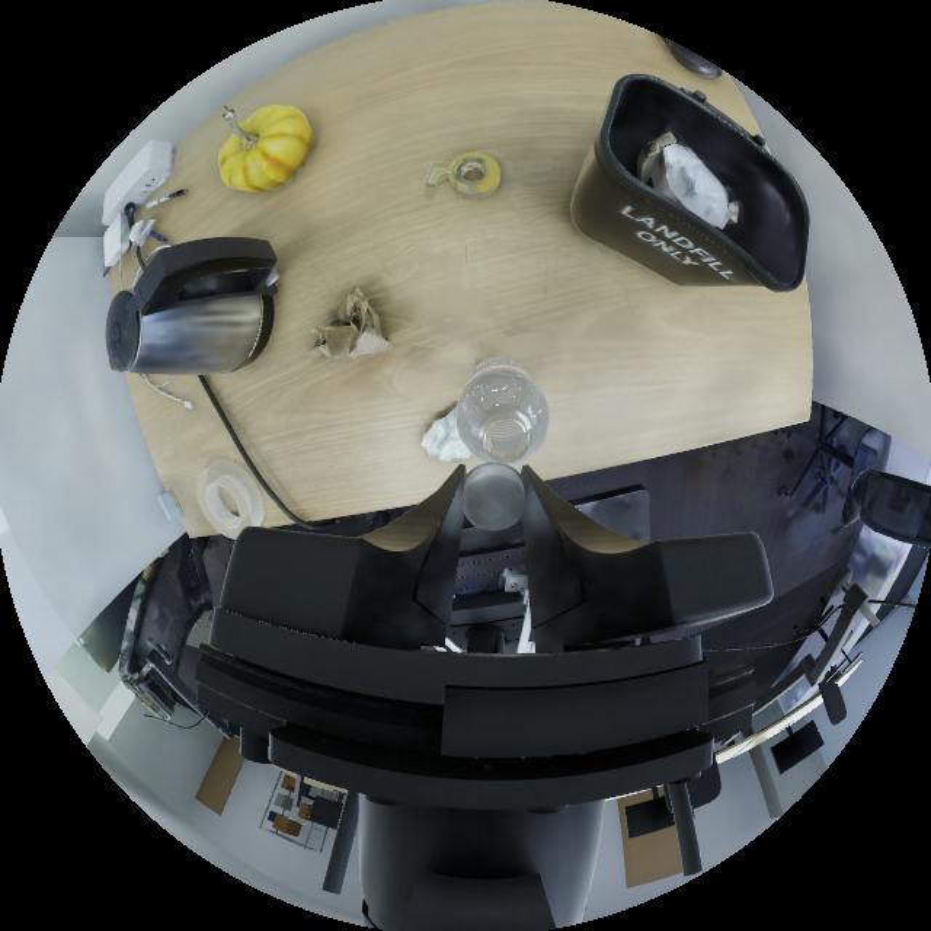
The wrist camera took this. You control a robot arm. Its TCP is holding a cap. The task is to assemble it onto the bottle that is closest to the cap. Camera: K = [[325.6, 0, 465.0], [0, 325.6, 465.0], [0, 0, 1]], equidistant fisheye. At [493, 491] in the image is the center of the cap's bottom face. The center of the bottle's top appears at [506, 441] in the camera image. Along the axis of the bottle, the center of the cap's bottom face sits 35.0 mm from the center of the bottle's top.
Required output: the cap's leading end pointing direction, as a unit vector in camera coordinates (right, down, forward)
[0.07, -0.37, 0.93]
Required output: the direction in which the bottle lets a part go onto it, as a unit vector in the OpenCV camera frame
[0.07, -0.39, 0.92]
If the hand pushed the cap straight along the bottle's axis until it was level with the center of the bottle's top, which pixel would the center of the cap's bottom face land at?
[493, 461]
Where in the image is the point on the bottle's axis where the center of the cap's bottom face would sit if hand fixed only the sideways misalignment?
[509, 468]
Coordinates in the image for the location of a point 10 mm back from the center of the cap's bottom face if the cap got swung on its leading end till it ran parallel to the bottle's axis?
[493, 502]
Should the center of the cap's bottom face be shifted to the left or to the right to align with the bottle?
right
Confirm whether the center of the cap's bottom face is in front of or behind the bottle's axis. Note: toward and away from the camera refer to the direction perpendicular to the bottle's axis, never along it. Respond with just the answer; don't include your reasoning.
behind
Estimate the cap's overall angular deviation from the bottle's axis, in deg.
1
